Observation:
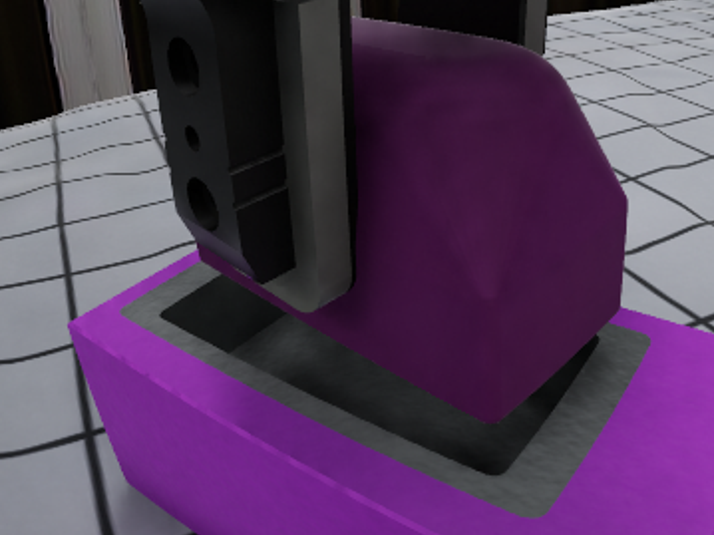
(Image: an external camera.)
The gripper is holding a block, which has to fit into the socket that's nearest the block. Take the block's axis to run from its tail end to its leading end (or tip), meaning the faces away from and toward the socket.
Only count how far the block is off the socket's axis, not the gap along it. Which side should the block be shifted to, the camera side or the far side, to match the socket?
The camera side, 1 mm.
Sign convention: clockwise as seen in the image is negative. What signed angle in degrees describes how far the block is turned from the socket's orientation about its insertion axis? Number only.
-8.2
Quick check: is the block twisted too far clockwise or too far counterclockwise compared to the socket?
clockwise
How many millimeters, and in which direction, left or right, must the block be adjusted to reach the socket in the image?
4 mm, left
